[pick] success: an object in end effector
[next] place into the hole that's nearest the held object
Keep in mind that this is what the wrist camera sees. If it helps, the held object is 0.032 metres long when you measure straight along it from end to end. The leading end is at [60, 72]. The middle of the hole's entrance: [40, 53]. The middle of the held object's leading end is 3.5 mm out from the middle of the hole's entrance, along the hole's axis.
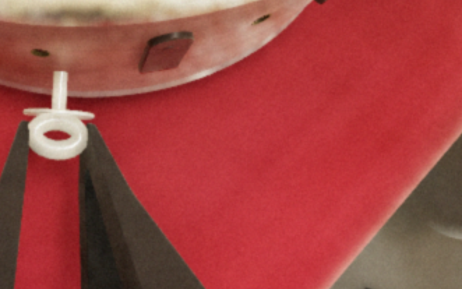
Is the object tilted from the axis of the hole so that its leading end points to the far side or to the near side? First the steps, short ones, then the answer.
If it were straight, the object would be seen about 74° from end-on
It's seen about 79° from end-on
Its back end leans 79 - 74 = 5° to the far side, so its leading end points to the near side
So: Near side
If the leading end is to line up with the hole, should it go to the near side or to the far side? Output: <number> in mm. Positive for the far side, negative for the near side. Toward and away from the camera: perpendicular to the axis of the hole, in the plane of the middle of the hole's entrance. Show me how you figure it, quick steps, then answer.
Leading end at [60, 72], hole at [40, 53]
Gap along the axis ≈ 3.5 mm
Pushed straight in, it lands at [61, 63]
Its miss has a component of 7.1 px to the far side
Scale that way ≈ 0.8 px/mm
Offset = 7.1 / 0.8 = 8.9 mm
So: -8.9
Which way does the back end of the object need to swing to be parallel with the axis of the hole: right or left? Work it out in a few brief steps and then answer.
Leading end at [60, 72]
30 mm back along its center line: [56, 154]
If it were straight, that would be at [50, 154]
The difference has a component of 5.9 px right
At about 2.76 px/mm, that's 5.9 / 2.76 = 2.1 mm
Its back end leans asin(2.1 / 30) = 4° that way, so its leading end points left
So: Left
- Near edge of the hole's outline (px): [40, 50]
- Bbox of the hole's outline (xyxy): [32, 50, 48, 56]
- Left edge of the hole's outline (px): [32, 52]
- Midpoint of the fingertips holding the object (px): [55, 131]
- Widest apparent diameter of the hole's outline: 16 px
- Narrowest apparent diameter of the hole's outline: 5 px
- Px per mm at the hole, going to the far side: 0.9
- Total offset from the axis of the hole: 12.6 mm
